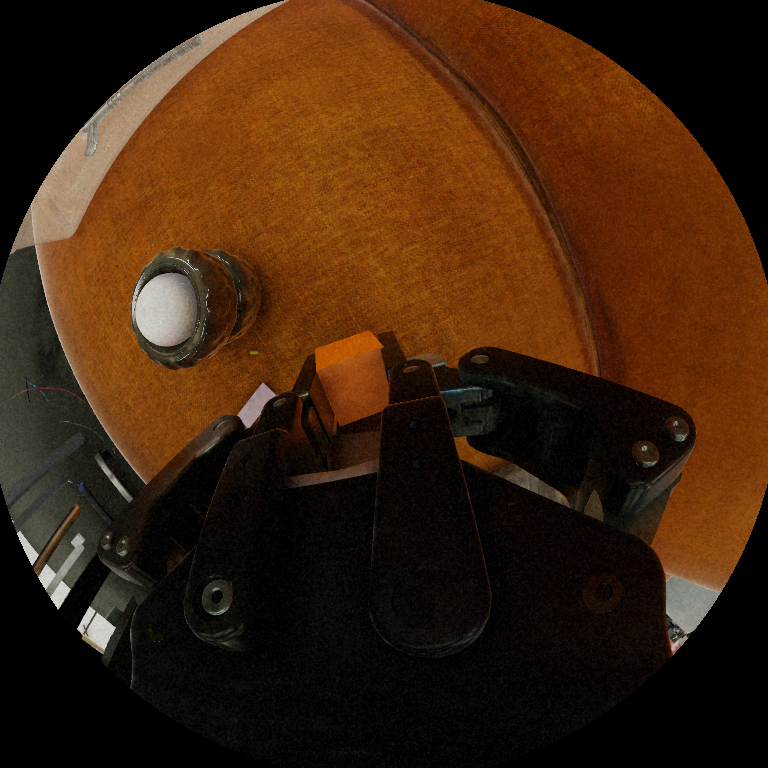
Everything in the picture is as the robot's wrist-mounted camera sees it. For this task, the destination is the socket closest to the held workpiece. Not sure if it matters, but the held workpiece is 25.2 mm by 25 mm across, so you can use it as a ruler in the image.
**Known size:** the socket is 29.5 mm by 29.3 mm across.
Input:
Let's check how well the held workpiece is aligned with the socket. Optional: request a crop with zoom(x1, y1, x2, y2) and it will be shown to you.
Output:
zoom(270, 310, 450, 490)
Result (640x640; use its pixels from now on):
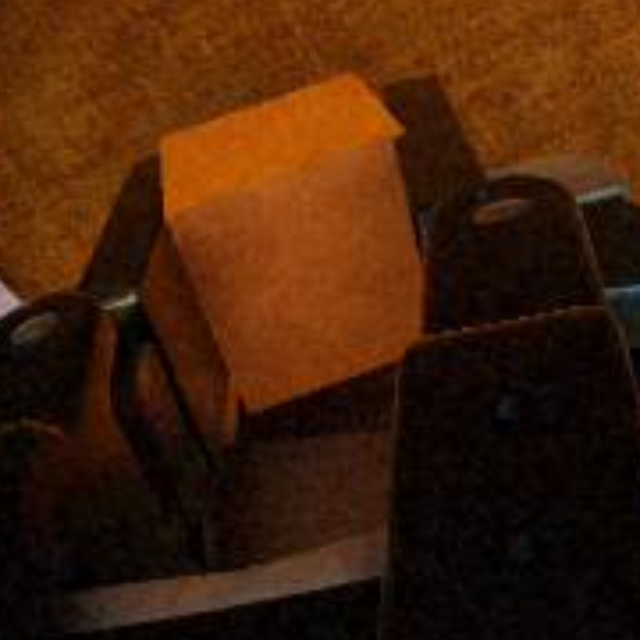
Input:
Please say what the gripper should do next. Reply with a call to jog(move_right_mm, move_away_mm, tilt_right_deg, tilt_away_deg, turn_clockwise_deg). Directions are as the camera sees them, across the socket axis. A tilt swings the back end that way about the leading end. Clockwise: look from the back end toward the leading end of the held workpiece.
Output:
jog(-0.3, 1.9, 12, -10, 10)
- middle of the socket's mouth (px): (334, 349)
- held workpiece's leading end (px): (334, 323)
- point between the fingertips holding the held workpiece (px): (314, 192)
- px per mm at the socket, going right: 8.0
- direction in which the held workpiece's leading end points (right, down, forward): [0.25, 0.85, 0.47]
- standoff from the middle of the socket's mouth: 5.8 mm
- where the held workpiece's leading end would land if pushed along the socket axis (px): (337, 358)
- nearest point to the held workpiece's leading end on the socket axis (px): (330, 314)
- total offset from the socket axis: 1.9 mm
